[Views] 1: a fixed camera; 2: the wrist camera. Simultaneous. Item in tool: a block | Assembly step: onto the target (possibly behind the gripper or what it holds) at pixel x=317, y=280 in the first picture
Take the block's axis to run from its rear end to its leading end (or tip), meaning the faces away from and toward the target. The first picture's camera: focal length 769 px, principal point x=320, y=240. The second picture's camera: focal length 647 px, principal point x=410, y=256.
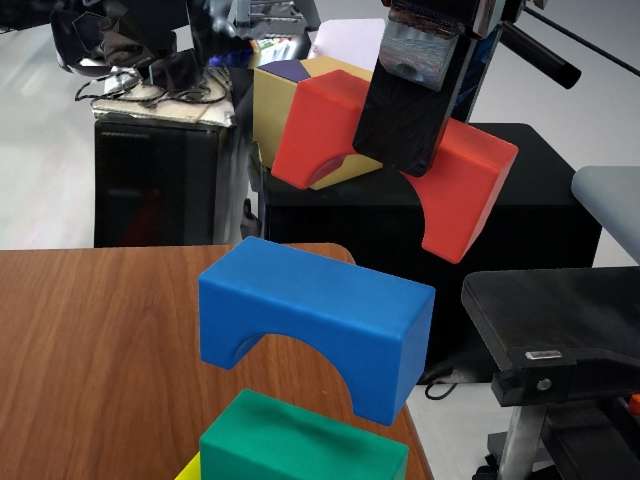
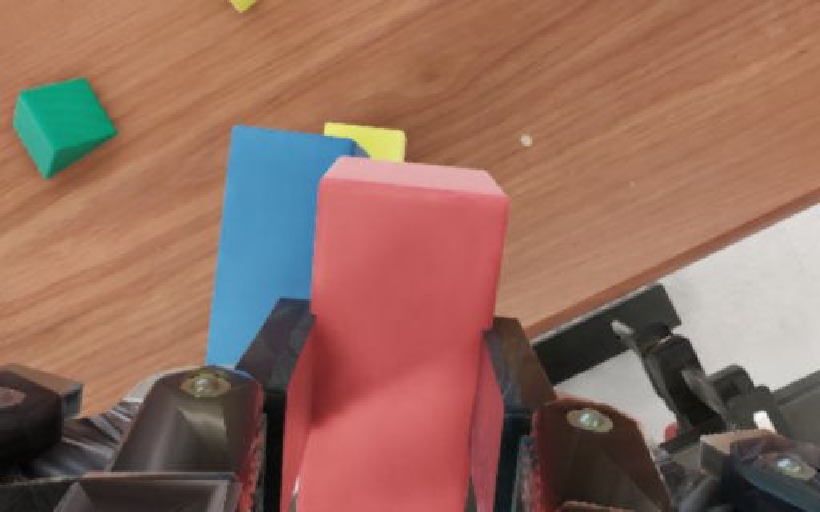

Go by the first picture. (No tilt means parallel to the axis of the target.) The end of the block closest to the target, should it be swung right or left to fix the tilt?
It should be swung right.

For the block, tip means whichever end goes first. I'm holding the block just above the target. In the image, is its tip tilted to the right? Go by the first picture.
No

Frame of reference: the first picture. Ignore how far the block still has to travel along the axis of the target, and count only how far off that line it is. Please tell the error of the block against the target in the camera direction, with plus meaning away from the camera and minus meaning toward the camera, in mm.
+25.7 mm

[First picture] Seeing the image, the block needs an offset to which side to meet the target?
The left

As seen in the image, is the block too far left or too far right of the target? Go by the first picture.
Too far right
